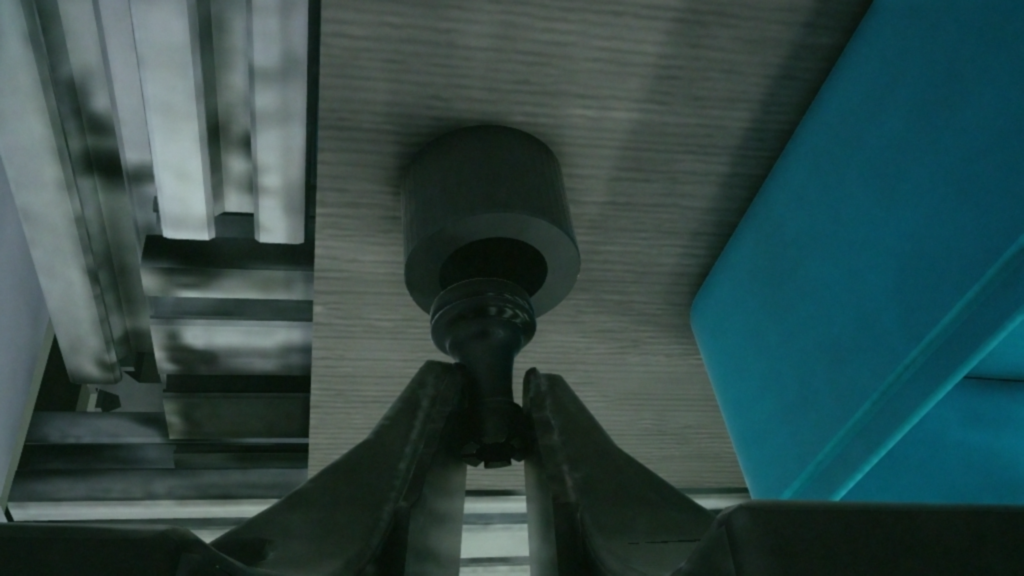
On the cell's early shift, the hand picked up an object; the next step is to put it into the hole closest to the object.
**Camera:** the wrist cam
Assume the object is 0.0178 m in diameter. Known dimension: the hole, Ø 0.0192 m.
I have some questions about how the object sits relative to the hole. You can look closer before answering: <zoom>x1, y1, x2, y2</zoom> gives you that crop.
<zoom>280, 120, 620, 460</zoom>
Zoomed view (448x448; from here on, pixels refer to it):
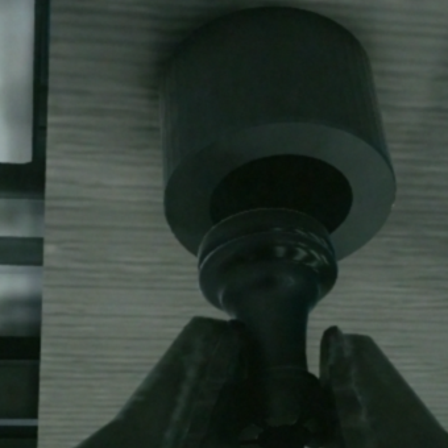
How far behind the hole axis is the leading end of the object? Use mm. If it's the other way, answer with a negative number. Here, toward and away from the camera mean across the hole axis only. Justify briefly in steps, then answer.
Leading end at (265, 247), hole at (281, 204)
Gap along the axis ≈ 7.7 mm
Pushed straight in, it lands at (260, 202)
Its miss has a component of 4.4 px toward the viewer
Scale that way ≈ 4.98 px/mm
Offset = 4.4 / 4.98 = 0.9 mm
Answer: -0.9
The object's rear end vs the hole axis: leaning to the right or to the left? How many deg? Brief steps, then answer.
Leading end at (265, 247)
20 mm back along its center line: (279, 383)
If it were straight, that would be at (279, 377)
The difference has a component of 1.5 px to the left
At about 8.47 px/mm, that's 1.5 / 8.47 = 0.2 mm
Its rear end leans asin(0.2 / 20) = 1° that way, so its leading end points to the right
Answer: 1° left
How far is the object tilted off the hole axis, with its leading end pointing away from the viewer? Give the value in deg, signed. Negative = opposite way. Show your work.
Leading end at (265, 247)
20 mm back along its center line: (279, 383)
If it were straight, that would be at (279, 377)
The difference has a component of 6.1 px away from the viewer
At about 4.65 px/mm, that's 6.1 / 4.65 = 1.3 mm
Its rear end leans asin(1.3 / 20) = 4° that way, so its leading end points toward the viewer
Answer: -4
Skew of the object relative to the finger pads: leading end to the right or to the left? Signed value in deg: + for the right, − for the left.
-6
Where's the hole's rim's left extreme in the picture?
(209, 213)
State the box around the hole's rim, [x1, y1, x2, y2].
[209, 154, 352, 250]
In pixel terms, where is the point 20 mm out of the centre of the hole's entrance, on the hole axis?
(296, 326)
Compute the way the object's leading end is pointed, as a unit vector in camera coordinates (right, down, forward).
[-0.10, -0.80, 0.60]
